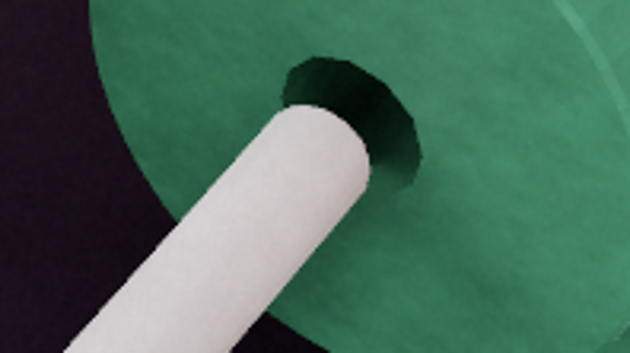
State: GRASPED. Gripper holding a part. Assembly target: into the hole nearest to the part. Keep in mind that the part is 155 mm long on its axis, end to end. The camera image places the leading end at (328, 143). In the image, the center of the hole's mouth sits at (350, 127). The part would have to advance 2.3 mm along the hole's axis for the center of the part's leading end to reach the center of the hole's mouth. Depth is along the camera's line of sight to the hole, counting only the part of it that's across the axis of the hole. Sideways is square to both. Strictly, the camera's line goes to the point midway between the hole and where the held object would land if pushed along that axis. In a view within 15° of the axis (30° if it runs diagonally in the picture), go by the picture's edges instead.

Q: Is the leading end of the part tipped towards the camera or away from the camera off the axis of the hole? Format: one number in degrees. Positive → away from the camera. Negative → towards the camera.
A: -5
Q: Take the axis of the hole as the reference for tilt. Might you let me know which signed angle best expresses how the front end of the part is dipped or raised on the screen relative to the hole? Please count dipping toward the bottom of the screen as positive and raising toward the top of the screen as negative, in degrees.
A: -4°
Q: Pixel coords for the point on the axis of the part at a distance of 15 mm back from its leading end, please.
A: (214, 275)
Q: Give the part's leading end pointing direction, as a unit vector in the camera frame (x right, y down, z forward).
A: [0.56, -0.60, 0.57]
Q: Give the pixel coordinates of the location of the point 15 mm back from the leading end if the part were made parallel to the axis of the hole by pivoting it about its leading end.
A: (211, 257)
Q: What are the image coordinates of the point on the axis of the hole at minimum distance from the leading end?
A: (333, 144)
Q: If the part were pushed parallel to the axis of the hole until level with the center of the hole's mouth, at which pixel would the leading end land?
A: (345, 126)
